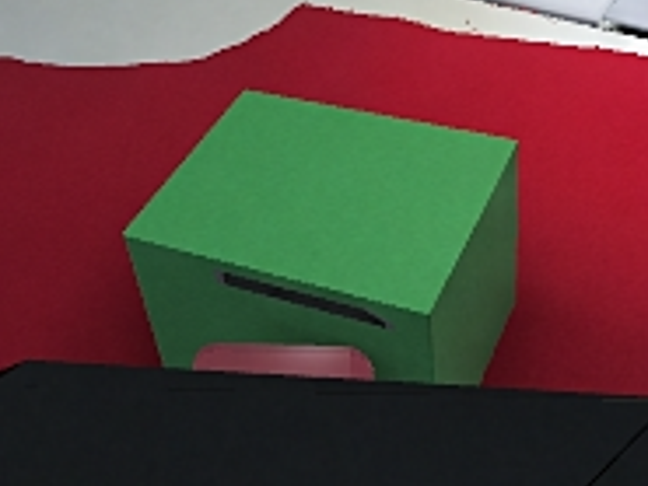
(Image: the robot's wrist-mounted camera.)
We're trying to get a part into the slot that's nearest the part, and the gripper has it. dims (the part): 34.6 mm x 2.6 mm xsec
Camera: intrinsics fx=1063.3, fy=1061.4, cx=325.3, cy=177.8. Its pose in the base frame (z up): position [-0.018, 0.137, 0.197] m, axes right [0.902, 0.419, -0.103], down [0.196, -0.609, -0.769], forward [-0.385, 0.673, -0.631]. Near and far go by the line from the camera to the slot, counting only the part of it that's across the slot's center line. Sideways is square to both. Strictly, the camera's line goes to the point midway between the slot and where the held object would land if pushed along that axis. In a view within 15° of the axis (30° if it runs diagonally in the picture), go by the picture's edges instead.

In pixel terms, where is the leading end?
(284, 348)
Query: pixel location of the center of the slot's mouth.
(301, 298)
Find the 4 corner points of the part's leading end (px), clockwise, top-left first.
(202, 342), (363, 347), (362, 355), (202, 350)
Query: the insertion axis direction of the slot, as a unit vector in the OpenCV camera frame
[0.42, -0.61, 0.67]
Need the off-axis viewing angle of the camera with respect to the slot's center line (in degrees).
54°
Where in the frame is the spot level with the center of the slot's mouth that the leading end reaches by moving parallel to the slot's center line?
(301, 321)
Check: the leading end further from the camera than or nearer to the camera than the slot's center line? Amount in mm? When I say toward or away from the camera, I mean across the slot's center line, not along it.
further, 6.6 mm
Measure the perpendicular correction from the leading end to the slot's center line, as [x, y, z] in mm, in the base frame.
[0.9, 0.0, 6.9]
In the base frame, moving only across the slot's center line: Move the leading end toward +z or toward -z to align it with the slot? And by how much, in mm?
+z, 6.9 mm
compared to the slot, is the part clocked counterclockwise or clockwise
clockwise
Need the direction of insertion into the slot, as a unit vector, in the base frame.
[0.00, 1.00, 0.00]
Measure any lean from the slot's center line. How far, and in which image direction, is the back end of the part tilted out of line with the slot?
24° to the right
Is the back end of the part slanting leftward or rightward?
It slants rightward.
